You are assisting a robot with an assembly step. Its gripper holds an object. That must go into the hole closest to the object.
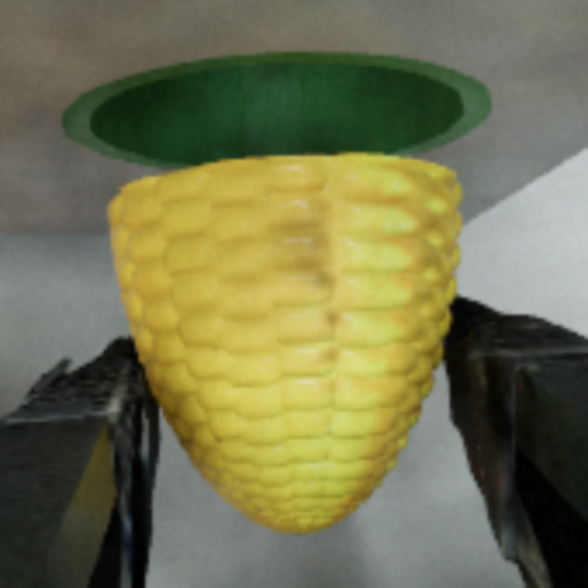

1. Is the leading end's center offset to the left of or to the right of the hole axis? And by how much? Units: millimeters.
0.5 mm right

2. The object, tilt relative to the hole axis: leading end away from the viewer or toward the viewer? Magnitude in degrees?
0.0°

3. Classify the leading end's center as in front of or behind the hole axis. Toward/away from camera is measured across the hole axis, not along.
behind

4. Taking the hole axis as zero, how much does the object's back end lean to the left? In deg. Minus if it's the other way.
-1.1

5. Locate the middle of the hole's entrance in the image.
[276, 122]

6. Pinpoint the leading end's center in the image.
[283, 196]

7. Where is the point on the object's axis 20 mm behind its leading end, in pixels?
[293, 368]

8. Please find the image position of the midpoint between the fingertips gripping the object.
[293, 341]

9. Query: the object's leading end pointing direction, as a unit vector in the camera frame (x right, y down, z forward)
[-0.05, -0.98, 0.17]

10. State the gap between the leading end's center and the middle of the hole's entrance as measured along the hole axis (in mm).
7.3

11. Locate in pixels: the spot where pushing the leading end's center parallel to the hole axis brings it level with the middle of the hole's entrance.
[281, 135]

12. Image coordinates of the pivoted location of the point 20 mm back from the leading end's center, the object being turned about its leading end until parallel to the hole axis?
[289, 368]
